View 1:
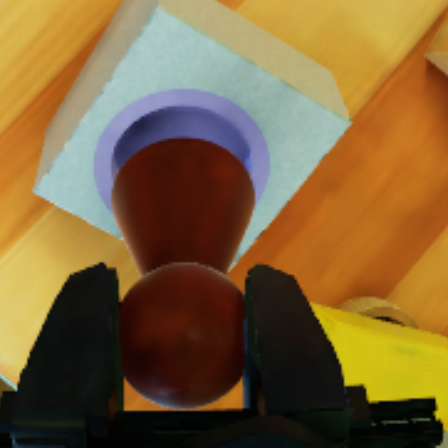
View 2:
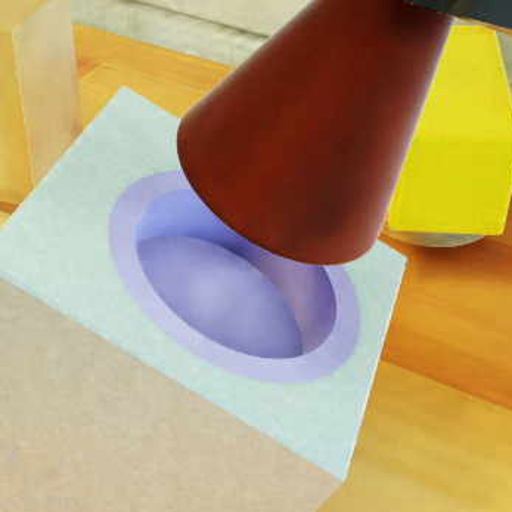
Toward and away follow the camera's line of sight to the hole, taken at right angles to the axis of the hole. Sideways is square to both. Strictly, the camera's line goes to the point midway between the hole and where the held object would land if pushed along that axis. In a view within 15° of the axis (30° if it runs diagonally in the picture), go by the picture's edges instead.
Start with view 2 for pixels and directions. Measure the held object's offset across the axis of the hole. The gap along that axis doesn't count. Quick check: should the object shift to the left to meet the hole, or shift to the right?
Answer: It should shift to the right.
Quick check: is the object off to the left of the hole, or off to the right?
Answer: It's off to the left.
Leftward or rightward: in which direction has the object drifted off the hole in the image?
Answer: Leftward
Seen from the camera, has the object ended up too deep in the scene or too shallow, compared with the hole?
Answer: Too shallow
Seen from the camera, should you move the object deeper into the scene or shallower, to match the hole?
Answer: Deeper
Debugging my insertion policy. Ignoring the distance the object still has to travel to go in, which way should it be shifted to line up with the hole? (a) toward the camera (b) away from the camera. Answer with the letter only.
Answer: b
